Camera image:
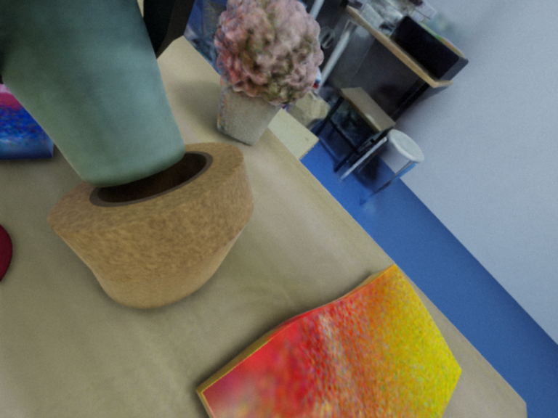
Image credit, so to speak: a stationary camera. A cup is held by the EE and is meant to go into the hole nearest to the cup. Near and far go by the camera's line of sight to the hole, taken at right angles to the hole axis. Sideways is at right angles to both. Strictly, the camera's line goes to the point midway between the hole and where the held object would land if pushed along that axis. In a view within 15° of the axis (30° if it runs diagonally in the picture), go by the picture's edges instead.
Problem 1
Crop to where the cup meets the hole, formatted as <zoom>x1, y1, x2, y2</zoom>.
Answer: <zoom>0, 0, 280, 280</zoom>
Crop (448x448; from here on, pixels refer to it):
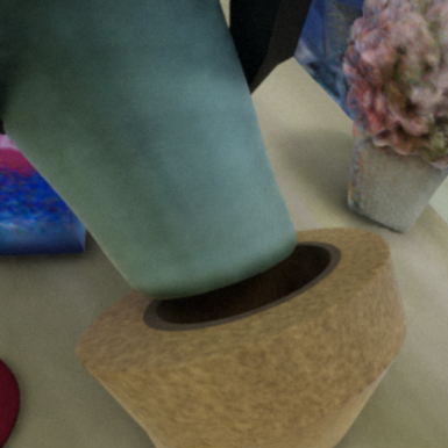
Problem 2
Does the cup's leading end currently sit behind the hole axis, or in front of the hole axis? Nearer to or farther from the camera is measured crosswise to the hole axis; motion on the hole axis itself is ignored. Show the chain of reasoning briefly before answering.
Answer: Leading end at (226, 267), hole at (249, 277)
Gap along the axis ≈ 2.7 mm
Pushed straight in, it lands at (229, 273)
Its miss has a component of 11.1 px away from the viewer
Scale that way ≈ 0.71 px/mm
Offset = 11.1 / 0.71 = 15.6 mm
=> behind
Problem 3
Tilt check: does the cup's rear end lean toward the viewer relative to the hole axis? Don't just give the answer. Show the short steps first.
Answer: If it were straight, the cup would be seen about 75° from end-on
It's seen about 77° from end-on
Its rear end leans 77 - 75 = 2° away from the viewer, so its leading end points toward the viewer
=> no
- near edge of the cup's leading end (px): (234, 285)
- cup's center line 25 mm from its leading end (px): (196, 210)
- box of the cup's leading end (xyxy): [146, 242, 297, 301]
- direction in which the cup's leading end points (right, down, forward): [0.18, 0.83, 0.52]
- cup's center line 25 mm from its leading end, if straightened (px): (196, 211)
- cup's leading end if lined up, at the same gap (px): (246, 271)
